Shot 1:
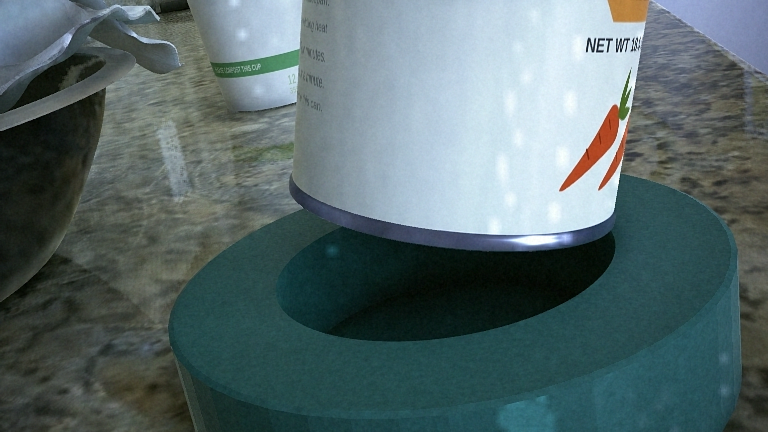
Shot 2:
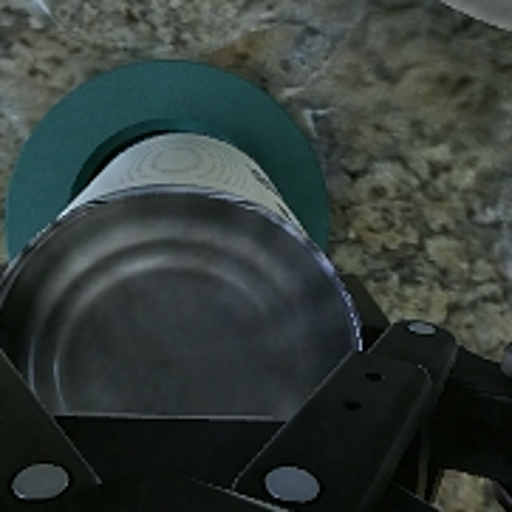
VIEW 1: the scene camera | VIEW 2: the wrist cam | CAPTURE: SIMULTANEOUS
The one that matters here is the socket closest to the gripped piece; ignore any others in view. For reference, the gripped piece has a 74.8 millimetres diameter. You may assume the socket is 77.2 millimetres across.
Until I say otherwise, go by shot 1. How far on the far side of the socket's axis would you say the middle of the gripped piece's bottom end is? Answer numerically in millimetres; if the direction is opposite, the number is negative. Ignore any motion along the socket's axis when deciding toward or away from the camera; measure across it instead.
8

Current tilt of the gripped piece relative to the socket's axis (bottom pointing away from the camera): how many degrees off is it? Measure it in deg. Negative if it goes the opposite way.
-4.0

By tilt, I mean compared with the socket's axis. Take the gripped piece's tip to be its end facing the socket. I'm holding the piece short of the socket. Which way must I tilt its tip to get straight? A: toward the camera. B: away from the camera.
B

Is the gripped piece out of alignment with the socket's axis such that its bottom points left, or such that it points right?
Left
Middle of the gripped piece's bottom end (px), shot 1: [450, 198]
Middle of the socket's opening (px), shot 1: [441, 256]
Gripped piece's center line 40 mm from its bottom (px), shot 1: [469, 23]
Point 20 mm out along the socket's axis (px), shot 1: [428, 174]
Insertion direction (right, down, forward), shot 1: [0.17, 0.92, 0.34]
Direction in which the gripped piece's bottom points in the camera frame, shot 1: [-0.08, 0.96, 0.28]
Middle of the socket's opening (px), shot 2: [167, 216]
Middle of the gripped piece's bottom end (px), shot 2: [183, 232]
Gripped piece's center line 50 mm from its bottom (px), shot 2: [179, 276]
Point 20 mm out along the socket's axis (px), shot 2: [165, 214]
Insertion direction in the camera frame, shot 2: [-0.01, 0.14, 0.99]
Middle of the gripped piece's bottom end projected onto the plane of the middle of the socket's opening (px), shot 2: [183, 232]
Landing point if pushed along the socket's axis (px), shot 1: [456, 240]
